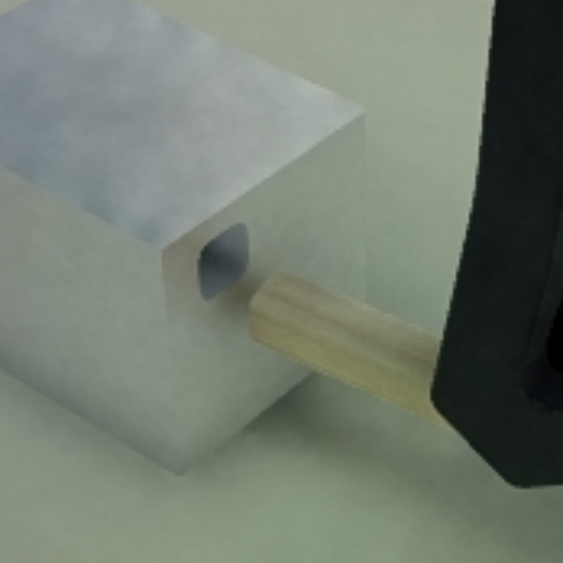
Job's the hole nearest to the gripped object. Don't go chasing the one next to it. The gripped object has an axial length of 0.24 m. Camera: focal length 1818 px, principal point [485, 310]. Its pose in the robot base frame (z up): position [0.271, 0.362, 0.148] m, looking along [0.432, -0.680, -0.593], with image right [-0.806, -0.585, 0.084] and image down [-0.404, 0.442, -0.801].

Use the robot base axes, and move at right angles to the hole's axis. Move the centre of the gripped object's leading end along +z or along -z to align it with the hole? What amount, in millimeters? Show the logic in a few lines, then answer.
Move down in the image ≈ -2.2 mm, along [0.00, 0.70, -0.72]
Move farther from the camera ≈ -8.3 mm, along [0.00, -0.72, -0.70]
z: -2.2 × -0.72 + -8.3 × -0.7 = 7.4 mm
Answer: 7.4 mm +z
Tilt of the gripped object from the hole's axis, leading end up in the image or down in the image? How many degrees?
4° down
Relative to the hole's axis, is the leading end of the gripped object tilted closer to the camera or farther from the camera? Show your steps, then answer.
If it were straight, the gripped object would be seen about 58° from end-on
It's seen about 65° from end-on
Its back end leans 65 - 58 = 7° farther from the camera, so its leading end points closer to the camera
Answer: Closer
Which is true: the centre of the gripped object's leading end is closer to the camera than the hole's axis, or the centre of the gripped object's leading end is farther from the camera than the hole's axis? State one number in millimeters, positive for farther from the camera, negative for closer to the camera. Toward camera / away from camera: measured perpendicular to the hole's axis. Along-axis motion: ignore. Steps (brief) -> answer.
Leading end at [265, 304], hole at [223, 261]
Gap along the axis ≈ 2.4 mm
Pushed straight in, it lands at [249, 296]
Its miss has a component of 39.5 px farther from the camera
Scale that way ≈ 4.77 px/mm
Offset = 39.5 / 4.77 = 8.3 mm
Answer: 8.3
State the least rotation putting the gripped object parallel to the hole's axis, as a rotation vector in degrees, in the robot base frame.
[0, 2, -8]
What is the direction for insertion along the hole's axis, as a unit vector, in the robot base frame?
[1.00, 0.00, 0.00]
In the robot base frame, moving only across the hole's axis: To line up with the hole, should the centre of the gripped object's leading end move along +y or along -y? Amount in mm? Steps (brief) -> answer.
Move down in the image ≈ -2.2 mm, along [0.00, 0.70, -0.72]
Move farther from the camera ≈ -8.3 mm, along [0.00, -0.72, -0.70]
y: -2.2 × 0.7 + -8.3 × -0.72 = 4.4 mm
Answer: 4.4 mm +y
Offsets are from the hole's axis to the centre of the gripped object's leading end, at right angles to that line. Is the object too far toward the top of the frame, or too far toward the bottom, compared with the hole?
Too far toward the bottom
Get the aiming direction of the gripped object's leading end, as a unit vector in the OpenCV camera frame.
[-0.87, -0.37, 0.32]
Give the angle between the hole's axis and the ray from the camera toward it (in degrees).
56
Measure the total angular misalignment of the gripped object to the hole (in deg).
8
